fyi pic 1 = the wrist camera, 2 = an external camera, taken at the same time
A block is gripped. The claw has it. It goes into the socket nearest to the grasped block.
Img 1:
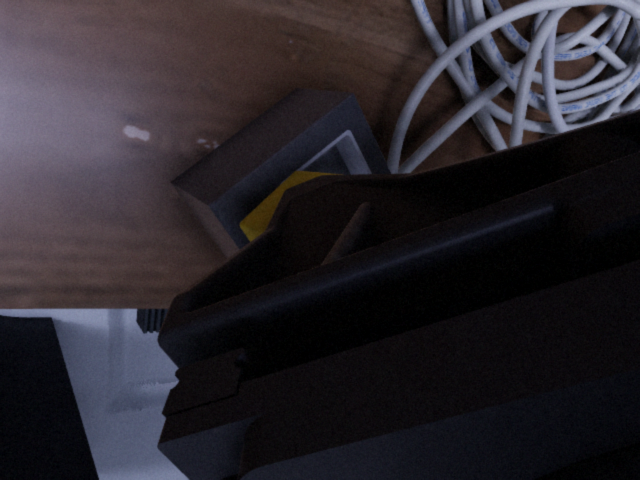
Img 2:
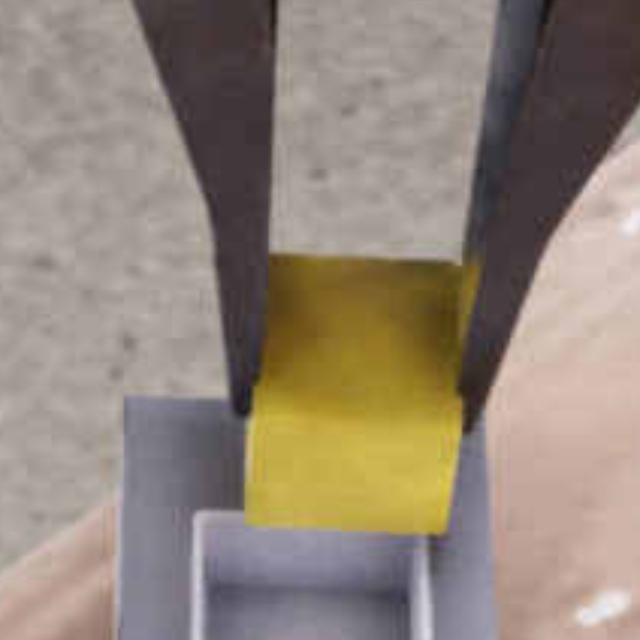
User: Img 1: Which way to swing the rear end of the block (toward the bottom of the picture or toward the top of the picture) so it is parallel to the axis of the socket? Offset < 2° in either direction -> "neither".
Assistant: down
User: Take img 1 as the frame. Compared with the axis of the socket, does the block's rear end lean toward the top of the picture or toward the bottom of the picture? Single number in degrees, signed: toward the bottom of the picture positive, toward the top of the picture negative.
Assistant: -9
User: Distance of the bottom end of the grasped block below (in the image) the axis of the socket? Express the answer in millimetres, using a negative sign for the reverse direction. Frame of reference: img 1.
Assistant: 15.8
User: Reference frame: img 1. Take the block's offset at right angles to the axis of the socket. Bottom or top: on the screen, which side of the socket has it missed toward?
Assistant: bottom
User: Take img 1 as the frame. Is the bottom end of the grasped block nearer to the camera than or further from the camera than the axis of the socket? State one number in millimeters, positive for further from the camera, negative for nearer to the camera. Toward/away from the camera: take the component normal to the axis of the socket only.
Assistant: -14.3
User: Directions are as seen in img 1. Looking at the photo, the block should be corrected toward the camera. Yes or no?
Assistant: No
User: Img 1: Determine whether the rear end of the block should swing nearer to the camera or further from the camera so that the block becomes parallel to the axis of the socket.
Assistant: nearer
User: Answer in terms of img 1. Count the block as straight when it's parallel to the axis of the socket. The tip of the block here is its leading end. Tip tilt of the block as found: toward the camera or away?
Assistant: As found, the tip is tilted 6° toward the camera.
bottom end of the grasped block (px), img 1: (287, 228)
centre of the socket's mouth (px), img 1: (335, 193)
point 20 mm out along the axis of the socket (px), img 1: (372, 206)
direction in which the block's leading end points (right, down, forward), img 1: [-0.64, -0.15, 0.75]
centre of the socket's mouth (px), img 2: (311, 600)
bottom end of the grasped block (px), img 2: (345, 450)
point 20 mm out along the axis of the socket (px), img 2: (321, 487)
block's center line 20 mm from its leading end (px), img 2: (356, 359)
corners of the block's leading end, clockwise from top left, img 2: (247, 363), (444, 372), (445, 538), (243, 529)
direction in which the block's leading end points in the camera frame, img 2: [-0.02, 0.58, 0.81]
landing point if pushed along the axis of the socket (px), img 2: (342, 479)
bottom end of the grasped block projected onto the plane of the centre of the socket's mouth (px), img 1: (279, 224)
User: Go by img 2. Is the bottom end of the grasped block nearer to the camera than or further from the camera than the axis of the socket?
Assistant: further
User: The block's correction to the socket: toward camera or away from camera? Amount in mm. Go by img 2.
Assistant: Toward camera, 21.2 mm.
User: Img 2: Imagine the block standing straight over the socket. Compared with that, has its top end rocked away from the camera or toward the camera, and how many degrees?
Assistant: Toward the camera, 11 degrees.
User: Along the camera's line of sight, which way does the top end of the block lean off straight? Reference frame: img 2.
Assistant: Toward the camera
